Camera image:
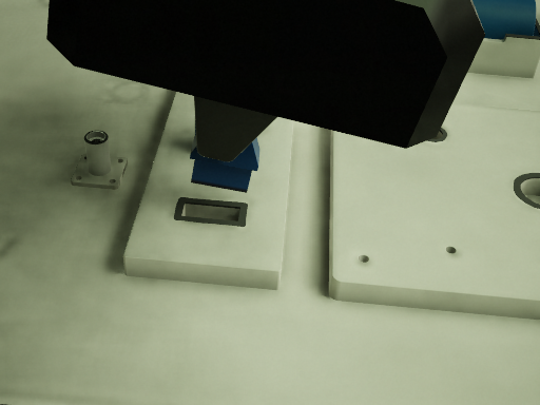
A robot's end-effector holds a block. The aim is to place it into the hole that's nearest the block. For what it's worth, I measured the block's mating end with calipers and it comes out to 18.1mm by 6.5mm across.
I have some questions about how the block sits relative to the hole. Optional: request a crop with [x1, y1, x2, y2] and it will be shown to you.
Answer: [160, 140, 280, 260]
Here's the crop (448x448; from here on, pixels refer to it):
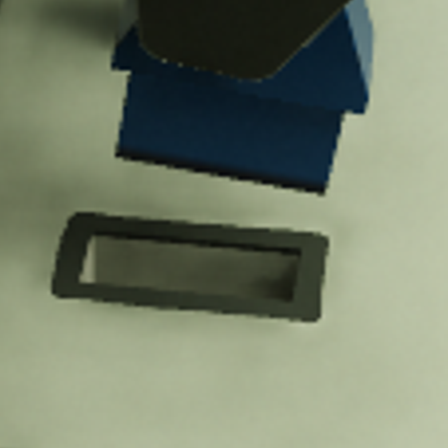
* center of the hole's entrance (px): (190, 265)
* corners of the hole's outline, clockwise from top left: (90, 228), (302, 248), (293, 302), (76, 282)
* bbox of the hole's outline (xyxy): [76, 228, 302, 302]
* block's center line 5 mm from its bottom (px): (233, 108)
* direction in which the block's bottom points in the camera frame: [-0.20, 0.75, 0.63]
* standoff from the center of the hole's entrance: 15 mm
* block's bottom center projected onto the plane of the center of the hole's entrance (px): (220, 280)
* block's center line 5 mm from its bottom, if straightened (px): (225, 107)
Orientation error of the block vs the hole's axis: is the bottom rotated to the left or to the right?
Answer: left
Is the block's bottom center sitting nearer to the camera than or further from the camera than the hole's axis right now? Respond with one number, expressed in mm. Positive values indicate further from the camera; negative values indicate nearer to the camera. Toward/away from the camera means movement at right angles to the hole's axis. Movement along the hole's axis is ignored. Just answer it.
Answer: -2
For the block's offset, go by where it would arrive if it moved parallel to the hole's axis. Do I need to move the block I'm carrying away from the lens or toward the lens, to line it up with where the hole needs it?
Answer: I need to move it away from the lens.
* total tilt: 8°
